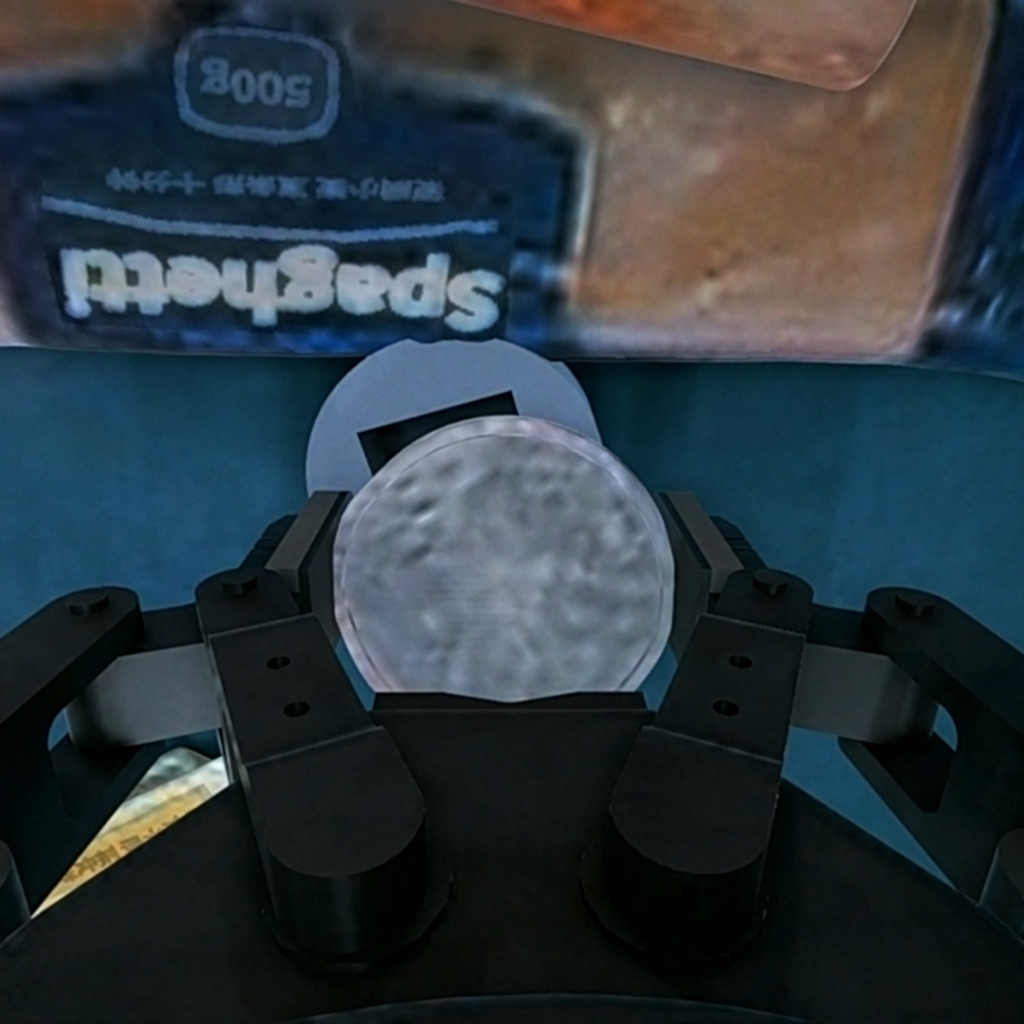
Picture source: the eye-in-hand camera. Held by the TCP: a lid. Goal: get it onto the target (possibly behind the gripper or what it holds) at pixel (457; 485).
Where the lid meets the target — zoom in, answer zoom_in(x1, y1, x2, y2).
zoom_in(90, 220, 700, 830)
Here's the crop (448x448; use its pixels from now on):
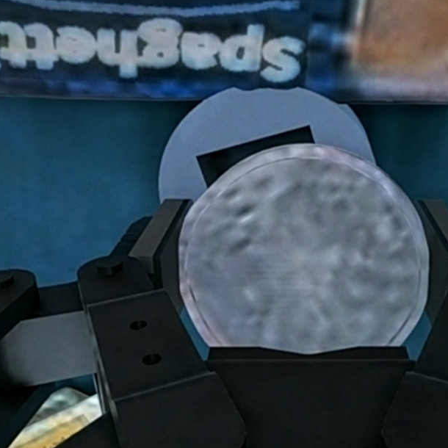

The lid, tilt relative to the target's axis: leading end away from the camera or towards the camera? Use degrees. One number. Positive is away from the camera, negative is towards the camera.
+11.5

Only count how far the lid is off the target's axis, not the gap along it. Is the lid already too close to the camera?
No

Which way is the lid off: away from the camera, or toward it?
away
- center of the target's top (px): (269,195)
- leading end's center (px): (303,265)
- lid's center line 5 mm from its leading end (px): (303,270)
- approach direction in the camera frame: [0.02, -0.38, 0.93]
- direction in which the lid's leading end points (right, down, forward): [-0.02, -0.19, 0.98]
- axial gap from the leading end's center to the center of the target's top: 15.2 mm
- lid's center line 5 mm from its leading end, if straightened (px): (302,274)
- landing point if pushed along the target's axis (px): (304,239)
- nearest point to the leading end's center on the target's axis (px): (264,216)
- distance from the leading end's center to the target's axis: 16.1 mm
